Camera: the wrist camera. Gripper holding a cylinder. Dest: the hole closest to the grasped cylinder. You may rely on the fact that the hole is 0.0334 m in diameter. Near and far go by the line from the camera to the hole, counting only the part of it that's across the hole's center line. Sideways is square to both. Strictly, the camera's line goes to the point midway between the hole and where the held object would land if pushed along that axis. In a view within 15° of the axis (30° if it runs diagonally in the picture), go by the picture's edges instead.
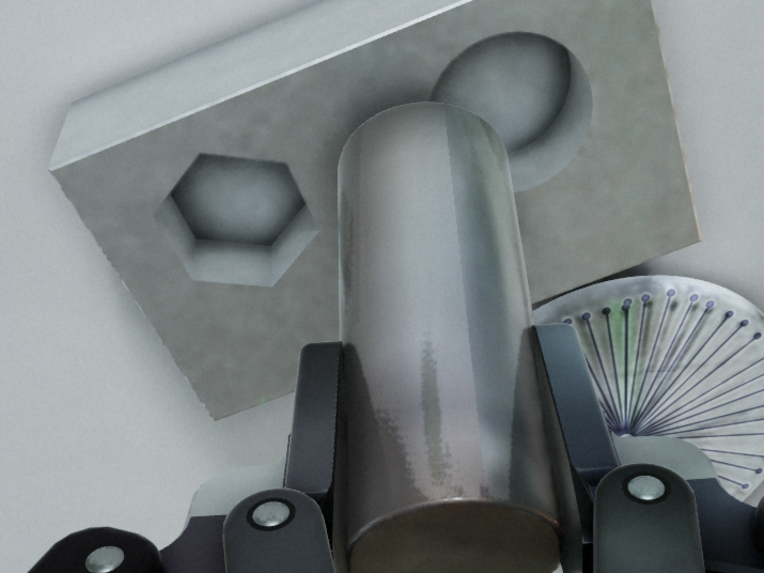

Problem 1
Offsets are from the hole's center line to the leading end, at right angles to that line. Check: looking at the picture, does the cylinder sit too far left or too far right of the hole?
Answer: Too far left
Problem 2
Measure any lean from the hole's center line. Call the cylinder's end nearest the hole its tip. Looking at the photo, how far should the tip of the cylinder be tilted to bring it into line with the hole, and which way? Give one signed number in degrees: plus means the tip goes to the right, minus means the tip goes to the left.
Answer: -9°
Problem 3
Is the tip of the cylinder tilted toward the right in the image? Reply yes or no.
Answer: yes
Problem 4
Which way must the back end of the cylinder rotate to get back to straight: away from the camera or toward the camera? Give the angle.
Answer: Toward the camera, 13°
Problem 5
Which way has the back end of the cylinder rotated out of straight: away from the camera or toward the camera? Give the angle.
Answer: Away from the camera, 13°
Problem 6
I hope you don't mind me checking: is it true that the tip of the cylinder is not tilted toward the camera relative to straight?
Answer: No
